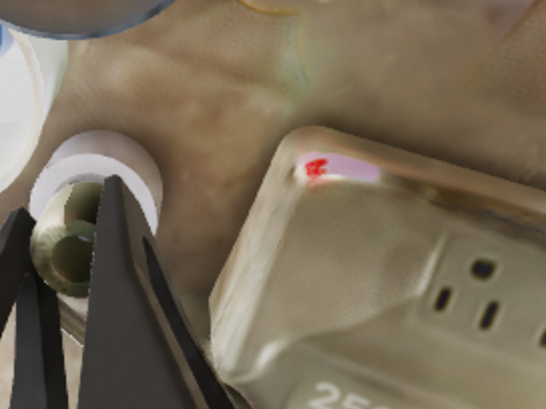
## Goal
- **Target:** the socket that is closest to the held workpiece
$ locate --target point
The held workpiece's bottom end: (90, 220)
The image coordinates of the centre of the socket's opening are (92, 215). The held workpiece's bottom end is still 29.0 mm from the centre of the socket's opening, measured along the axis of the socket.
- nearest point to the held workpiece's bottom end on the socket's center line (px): (70, 270)
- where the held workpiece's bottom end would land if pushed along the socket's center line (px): (109, 172)
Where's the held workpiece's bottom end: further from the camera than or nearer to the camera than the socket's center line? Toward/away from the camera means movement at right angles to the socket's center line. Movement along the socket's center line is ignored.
nearer
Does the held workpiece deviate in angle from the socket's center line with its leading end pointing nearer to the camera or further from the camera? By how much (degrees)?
nearer, 0.3°
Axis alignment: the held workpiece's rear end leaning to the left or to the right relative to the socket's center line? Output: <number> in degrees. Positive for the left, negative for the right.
-0.9
